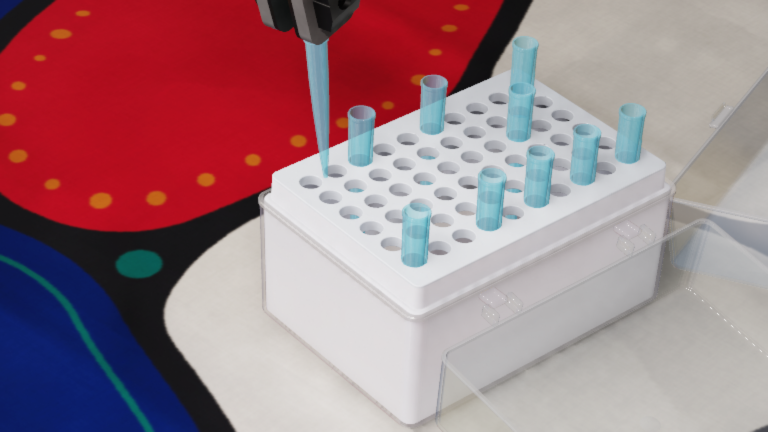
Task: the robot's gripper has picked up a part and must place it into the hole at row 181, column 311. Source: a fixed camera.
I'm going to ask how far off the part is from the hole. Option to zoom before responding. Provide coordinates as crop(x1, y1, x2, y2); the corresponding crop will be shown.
crop(270, 100, 380, 210)
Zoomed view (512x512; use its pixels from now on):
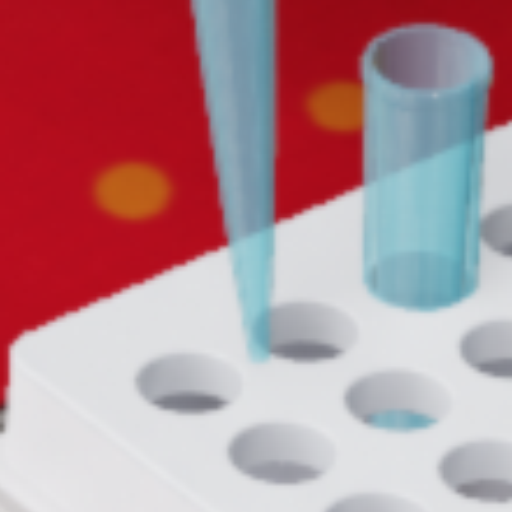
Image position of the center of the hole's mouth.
(190, 380)
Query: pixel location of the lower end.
(259, 358)
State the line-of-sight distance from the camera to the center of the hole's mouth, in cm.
71.8 cm
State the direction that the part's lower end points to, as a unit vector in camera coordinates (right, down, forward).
[0.04, 0.84, 0.54]
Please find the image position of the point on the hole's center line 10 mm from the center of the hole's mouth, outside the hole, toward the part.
(193, 265)
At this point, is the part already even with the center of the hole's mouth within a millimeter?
Yes
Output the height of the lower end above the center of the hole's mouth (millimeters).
0.3
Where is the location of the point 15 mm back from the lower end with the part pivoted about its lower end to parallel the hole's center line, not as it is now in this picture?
(263, 185)
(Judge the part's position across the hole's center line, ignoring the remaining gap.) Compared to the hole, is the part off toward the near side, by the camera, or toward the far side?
Toward the far side, 2.5 mm.
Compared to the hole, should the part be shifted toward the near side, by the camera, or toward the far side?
Toward the near side, 2.5 mm.
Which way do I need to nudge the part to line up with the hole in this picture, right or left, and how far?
Left, 4.8 mm
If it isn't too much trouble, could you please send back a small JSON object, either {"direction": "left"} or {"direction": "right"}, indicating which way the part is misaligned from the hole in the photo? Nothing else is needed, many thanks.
{"direction": "right"}
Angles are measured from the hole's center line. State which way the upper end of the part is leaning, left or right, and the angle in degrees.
Left, 4 degrees
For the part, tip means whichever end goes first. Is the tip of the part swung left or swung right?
It's swung right.
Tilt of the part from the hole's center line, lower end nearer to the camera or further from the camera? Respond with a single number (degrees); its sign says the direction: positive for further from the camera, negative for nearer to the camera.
-4
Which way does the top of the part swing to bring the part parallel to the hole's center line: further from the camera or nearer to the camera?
Nearer
